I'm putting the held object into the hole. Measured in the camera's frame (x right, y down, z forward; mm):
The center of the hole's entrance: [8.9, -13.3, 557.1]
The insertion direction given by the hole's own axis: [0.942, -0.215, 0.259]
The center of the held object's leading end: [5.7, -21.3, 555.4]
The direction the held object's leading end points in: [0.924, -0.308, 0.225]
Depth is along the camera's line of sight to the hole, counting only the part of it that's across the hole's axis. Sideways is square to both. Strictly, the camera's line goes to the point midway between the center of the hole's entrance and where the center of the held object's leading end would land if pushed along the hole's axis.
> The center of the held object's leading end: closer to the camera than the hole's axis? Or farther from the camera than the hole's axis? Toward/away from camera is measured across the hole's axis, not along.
closer

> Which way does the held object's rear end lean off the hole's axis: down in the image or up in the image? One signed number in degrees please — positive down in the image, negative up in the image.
5

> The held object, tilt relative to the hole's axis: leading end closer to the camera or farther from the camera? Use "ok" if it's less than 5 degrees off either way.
ok

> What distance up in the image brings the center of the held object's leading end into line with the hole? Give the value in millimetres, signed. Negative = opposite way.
-8.6
